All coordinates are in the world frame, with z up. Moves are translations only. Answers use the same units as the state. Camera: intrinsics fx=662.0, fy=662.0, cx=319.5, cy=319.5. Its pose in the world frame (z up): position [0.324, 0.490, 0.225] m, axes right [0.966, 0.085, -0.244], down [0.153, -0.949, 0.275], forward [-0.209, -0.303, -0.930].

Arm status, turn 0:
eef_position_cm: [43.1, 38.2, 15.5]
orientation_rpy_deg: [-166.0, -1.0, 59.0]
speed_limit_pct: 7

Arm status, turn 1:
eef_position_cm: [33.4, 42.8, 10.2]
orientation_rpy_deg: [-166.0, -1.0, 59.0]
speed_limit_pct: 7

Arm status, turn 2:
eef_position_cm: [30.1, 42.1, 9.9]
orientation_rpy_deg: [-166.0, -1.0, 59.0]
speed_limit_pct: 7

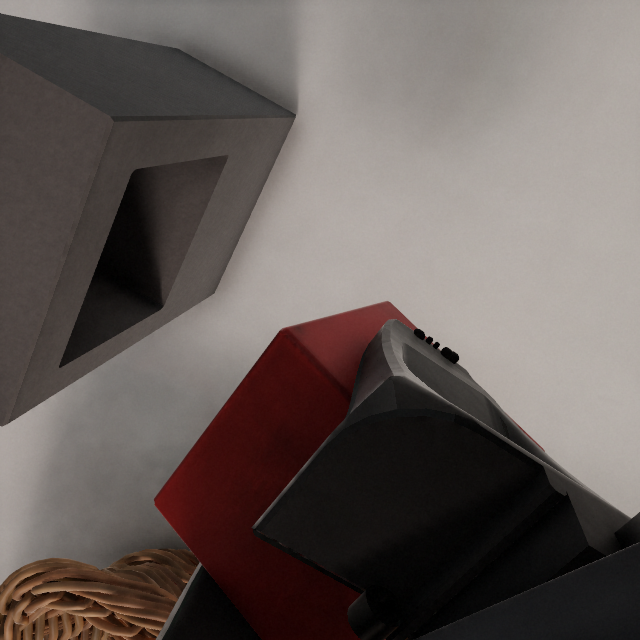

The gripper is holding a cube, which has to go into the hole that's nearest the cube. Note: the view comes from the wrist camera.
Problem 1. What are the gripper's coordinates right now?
[30.1, 42.1, 9.9]
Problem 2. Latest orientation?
[-166.0, -1.0, 59.0]
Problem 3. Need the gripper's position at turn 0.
[43.1, 38.2, 15.5]
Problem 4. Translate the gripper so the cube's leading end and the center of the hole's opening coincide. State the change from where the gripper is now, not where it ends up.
[-4.2, 2.2, -2.1]
